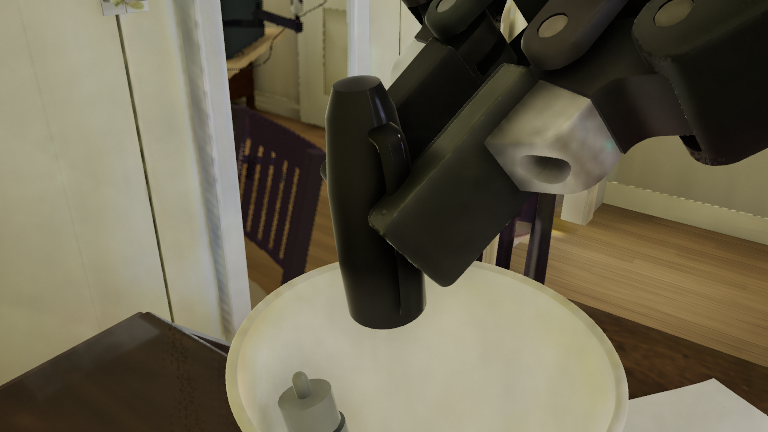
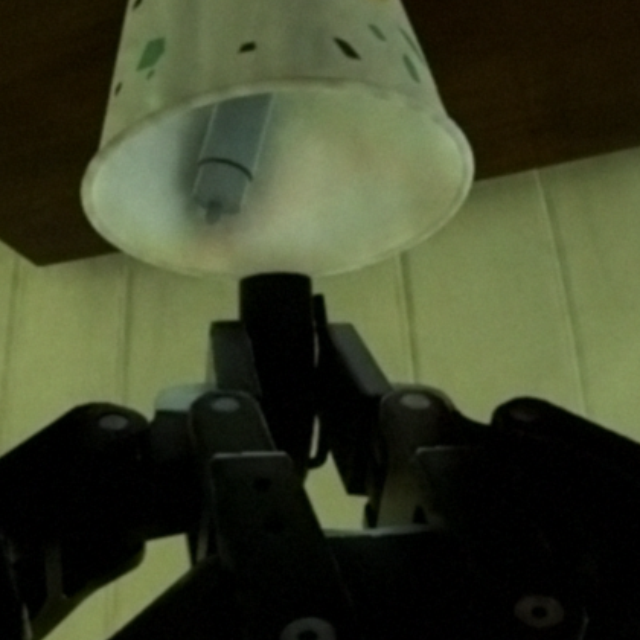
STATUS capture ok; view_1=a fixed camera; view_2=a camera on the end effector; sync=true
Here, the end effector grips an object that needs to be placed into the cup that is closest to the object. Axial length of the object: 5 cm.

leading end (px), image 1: [387, 302]
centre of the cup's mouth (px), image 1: [422, 346]
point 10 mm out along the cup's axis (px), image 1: [423, 311]
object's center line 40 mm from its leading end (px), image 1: [363, 131]
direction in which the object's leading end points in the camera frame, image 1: [0.11, 0.85, 0.51]
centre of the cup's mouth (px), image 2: [277, 203]
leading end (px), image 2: [275, 282]
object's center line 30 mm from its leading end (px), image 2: [278, 412]
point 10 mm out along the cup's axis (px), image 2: [279, 242]
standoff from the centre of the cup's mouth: 15 mm
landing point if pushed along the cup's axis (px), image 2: [272, 222]
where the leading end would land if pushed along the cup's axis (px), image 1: [386, 359]
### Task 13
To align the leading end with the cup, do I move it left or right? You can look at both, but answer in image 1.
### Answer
right
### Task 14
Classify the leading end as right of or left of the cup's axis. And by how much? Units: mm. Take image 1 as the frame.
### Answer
left, 8 mm
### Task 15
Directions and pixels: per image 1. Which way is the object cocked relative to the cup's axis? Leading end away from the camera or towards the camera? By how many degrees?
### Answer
away, 5.3 degrees
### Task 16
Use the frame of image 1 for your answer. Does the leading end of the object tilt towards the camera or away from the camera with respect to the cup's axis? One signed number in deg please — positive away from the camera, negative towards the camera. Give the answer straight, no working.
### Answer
5.3
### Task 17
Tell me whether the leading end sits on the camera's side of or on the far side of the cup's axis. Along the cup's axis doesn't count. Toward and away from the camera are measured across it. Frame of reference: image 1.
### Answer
camera's side
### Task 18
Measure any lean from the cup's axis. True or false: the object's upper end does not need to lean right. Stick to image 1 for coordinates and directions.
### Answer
false
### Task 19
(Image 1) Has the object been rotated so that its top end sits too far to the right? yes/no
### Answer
no
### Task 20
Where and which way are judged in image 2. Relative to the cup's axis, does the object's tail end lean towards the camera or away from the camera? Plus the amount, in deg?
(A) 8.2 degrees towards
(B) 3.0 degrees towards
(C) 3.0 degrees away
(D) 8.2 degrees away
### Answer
D
